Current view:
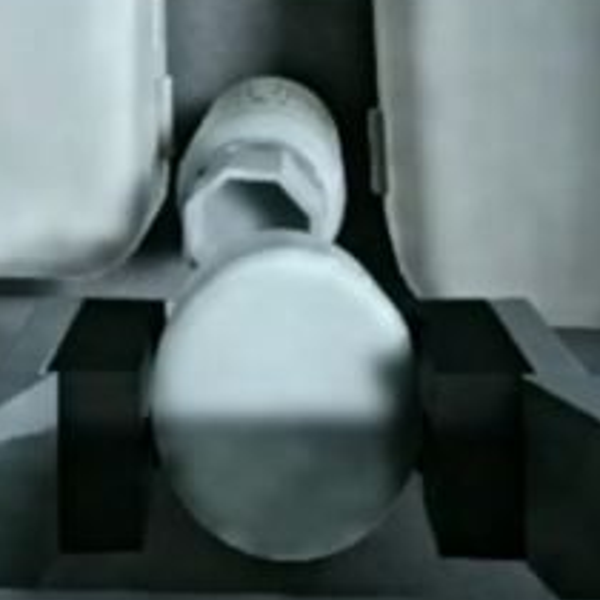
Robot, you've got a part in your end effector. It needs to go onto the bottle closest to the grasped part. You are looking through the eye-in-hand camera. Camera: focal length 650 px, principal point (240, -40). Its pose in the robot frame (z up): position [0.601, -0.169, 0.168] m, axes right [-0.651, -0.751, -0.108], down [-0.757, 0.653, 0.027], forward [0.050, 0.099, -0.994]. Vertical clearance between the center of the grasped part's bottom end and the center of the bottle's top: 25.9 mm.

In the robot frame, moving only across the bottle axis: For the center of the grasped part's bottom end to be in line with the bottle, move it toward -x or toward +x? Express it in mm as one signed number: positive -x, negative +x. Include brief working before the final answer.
Move to the right ≈ -6.5 mm, along [-0.75, -0.66, 0.00]
Move further from the camera ≈ -2.0 mm, along [-0.66, 0.75, 0.00]
x: -6.5 × -0.75 + -2.0 × -0.66 = 6.2 mm
So: -6.2

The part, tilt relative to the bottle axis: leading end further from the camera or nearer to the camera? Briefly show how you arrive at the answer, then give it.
If it were straight, the part would be seen about 33° from end-on
It's seen about 17° from end-on
Its tail end leans 33 - 17 = 16° nearer to the camera, so its leading end points further from the camera
So: Further

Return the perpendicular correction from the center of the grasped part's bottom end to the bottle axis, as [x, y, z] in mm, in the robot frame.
[6.2, 2.8, 0.0]

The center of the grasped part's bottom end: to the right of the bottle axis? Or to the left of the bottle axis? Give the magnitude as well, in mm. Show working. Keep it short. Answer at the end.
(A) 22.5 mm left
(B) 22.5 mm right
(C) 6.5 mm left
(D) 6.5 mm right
Leading end at (280, 353), bottle at (250, 237)
Gap along the axis ≈ 25.9 mm
Pushed straight on, it lands at (287, 255)
Its miss has a component of 39.1 px to the right
Scale that way ≈ 6.02 px/mm
Offset = 39.1 / 6.02 = 6.5 mm
So: D

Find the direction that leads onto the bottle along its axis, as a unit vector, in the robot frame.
[0.00, 0.00, -1.00]

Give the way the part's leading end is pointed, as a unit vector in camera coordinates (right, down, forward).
[0.01, 0.24, 0.97]

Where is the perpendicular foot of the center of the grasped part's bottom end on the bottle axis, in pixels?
(232, 328)

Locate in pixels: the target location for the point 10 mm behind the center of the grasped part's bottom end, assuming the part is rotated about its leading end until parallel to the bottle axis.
(276, 409)

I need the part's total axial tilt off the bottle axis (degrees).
17°
